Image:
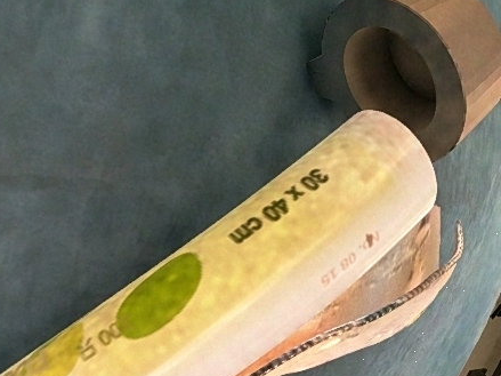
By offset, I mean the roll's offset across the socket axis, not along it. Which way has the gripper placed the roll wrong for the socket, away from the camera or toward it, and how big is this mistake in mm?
Toward the camera, 6 mm.
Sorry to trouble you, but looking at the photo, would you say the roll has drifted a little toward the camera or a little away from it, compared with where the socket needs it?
toward
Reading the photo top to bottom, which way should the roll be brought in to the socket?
Toward the top
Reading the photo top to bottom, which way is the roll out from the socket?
Toward the bottom
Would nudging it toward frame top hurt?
No
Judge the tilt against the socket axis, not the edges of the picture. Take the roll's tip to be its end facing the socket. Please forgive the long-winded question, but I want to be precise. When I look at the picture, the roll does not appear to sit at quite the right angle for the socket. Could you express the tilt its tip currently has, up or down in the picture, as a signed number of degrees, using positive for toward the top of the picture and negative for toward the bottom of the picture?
+3°
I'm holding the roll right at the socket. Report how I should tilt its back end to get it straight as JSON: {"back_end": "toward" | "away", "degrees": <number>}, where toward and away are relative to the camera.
{"back_end": "toward", "degrees": 9}
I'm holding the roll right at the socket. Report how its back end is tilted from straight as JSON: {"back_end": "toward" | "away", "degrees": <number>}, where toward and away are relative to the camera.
{"back_end": "away", "degrees": 9}
